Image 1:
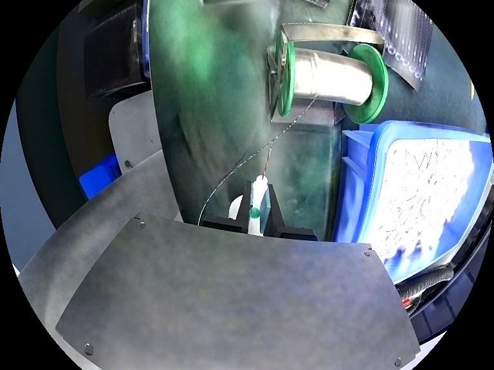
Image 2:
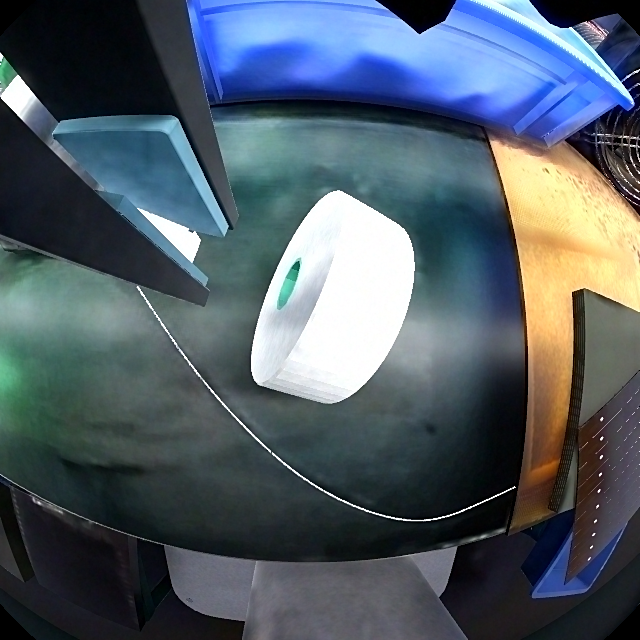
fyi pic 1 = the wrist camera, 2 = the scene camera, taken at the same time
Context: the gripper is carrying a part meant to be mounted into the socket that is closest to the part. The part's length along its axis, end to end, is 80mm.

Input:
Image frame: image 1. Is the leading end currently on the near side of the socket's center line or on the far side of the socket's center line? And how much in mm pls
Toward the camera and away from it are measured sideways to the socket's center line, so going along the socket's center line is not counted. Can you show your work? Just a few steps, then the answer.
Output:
Image 1: leading end at (256, 199), socket at (254, 212)
Image 2: leading end at (194, 255), socket at (288, 283)
Let g be the gap along the axis, d the offset away from image 1's camera, and s the offset to the right in image 1
s ≈ -2.7 mm
In image 1 it looks 14.0 mm out along the axis: 0.57 g + 0.82 d + 0.01 s = 14.0
In image 2 it looks 25.8 mm out along the axis: 0.98 g + 0.22 d + 0.01 s = 25.8
Solving: g = 26.7 mm, d = -1.4 mm
Answer: near side, 1.4 mm
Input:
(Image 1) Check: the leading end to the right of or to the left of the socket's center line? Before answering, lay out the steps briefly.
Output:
Leading end at (256, 199), socket at (254, 212)
Gap along the axis ≈ 26.9 mm
Pushed straight in, it lands at (251, 213)
Its miss has a component of 2.4 px left
Scale that way ≈ 0.87 px/mm
Offset = 2.4 / 0.87 = 2.8 mm
Answer: left
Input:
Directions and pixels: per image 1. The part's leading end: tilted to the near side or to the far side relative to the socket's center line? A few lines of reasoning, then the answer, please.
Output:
If it were straight, the part would be seen about 40° from end-on
It's seen about 30° from end-on
Its rear end leans 40 - 30 = 10° to the near side, so its leading end points to the far side
Answer: far side
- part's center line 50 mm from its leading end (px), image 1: (265, 168)
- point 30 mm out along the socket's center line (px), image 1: (259, 196)
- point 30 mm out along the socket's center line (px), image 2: (188, 242)
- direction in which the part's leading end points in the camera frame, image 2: [0.81, 0.31, 0.51]
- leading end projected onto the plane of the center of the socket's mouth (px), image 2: (286, 292)
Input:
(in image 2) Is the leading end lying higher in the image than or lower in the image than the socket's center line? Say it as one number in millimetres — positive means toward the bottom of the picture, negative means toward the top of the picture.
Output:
2.6
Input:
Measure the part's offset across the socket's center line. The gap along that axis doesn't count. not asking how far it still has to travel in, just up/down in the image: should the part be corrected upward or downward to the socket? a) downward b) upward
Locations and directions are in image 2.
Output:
b
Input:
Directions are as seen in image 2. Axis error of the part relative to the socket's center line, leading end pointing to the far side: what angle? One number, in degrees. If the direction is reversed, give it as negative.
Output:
9
